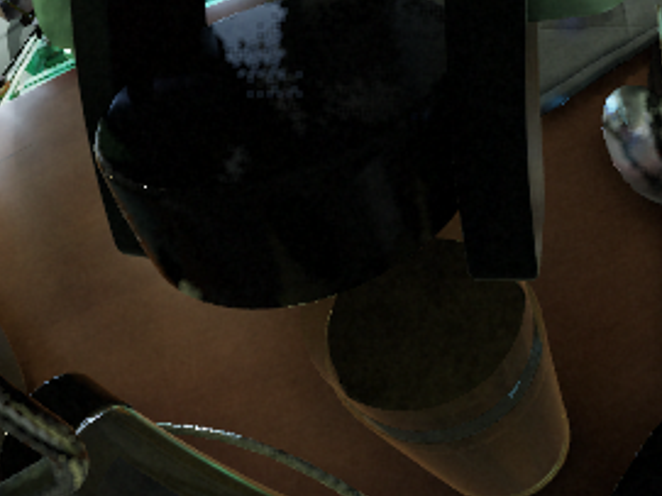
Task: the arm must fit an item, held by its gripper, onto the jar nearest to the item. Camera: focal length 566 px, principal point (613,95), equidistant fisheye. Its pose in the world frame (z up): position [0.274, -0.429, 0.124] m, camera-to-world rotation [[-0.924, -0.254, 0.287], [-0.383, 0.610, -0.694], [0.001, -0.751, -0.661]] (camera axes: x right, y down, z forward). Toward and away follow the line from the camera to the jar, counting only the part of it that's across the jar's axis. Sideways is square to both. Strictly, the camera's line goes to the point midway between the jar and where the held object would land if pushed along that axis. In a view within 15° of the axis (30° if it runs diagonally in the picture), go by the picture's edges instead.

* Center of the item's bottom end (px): (304,164)
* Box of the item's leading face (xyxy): [144, 74, 483, 311]
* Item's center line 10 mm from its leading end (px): (280,91)
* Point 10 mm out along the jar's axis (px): (406,295)
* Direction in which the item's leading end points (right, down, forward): [-0.01, 0.86, 0.52]
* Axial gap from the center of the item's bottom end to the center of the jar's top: 45.0 mm
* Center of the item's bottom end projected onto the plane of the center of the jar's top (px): (407,333)
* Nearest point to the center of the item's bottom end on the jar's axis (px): (328,149)
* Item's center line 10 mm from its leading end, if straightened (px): (273,101)

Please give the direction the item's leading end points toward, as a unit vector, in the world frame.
[-0.06, 0.17, -0.98]

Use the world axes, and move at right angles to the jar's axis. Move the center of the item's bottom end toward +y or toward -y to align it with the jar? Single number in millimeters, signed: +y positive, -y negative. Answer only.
-3.3

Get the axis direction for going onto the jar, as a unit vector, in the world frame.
[0.00, 0.00, -1.00]

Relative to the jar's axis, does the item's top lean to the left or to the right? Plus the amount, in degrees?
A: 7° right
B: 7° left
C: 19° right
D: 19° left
A

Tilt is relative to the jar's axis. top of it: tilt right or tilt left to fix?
left

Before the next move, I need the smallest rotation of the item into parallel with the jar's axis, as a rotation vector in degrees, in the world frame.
[-10, -4, 0]

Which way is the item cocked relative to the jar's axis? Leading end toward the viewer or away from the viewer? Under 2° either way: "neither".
Toward

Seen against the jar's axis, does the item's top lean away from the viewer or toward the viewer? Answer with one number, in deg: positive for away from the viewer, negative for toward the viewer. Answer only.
8
